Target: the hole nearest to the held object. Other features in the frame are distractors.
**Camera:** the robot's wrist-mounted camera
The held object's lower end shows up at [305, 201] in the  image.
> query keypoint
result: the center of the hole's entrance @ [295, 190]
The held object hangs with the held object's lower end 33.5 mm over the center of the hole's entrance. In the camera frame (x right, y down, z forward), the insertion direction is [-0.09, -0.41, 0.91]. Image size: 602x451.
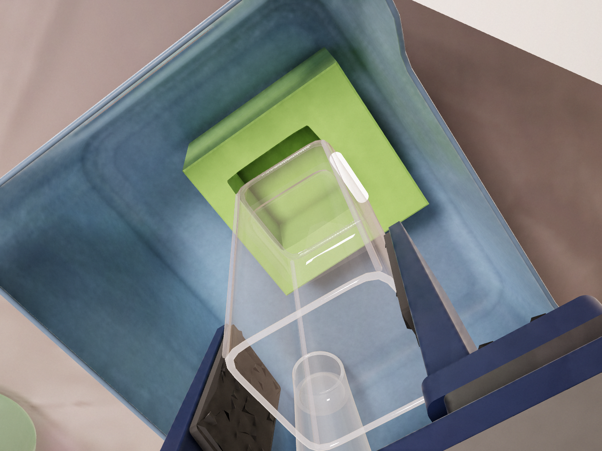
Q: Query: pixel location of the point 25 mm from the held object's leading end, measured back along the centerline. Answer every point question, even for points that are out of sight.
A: [314, 235]
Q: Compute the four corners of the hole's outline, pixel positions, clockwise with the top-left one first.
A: [224, 180], [309, 122], [363, 199], [282, 252]
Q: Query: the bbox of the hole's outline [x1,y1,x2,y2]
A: [224, 122, 363, 252]
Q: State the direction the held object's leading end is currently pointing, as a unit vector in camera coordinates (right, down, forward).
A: [-0.11, -0.52, 0.85]
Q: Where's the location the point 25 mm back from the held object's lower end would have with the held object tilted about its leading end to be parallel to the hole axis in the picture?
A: [312, 228]
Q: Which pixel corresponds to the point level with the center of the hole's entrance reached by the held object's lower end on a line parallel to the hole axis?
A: [298, 172]
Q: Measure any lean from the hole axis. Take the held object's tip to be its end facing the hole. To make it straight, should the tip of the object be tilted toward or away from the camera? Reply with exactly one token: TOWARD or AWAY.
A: AWAY
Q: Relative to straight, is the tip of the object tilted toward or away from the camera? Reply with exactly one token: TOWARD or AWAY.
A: TOWARD
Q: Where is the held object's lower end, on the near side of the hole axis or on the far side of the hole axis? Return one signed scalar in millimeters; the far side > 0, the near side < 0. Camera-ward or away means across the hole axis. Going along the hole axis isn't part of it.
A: -7.8
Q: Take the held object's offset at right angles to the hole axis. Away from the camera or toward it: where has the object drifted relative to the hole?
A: Toward it
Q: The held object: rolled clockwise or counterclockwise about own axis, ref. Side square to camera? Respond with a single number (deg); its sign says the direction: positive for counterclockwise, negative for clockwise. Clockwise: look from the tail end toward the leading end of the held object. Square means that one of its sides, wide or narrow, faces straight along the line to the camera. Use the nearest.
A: 20.5
